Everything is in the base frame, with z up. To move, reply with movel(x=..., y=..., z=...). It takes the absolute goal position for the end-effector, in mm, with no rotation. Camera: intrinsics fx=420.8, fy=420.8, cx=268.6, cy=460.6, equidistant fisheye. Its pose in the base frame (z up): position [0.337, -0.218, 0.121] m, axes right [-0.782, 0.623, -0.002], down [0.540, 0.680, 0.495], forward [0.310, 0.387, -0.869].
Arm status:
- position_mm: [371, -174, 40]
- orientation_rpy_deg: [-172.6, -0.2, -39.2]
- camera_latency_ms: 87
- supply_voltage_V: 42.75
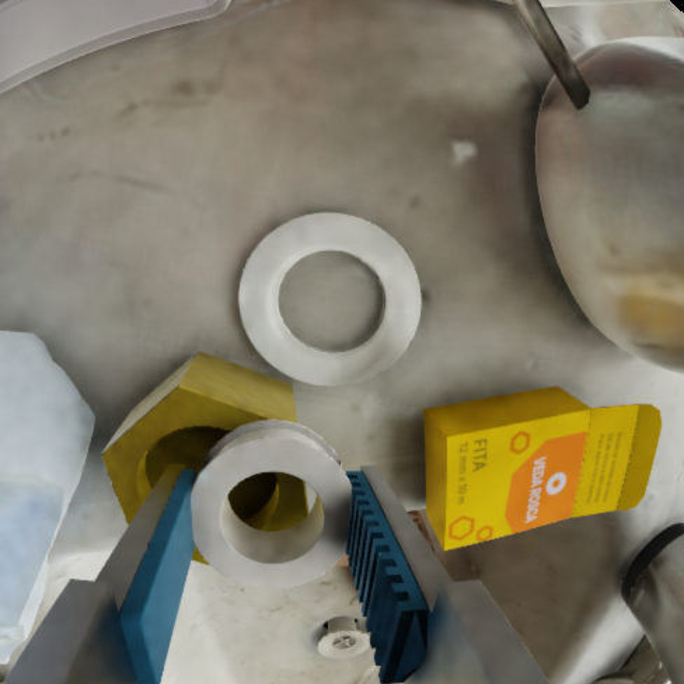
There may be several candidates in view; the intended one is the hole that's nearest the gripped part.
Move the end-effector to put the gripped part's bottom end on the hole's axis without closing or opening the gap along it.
movel(x=386, y=-182, z=40)
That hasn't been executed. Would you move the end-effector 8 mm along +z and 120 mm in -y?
movel(x=371, y=-294, z=48)
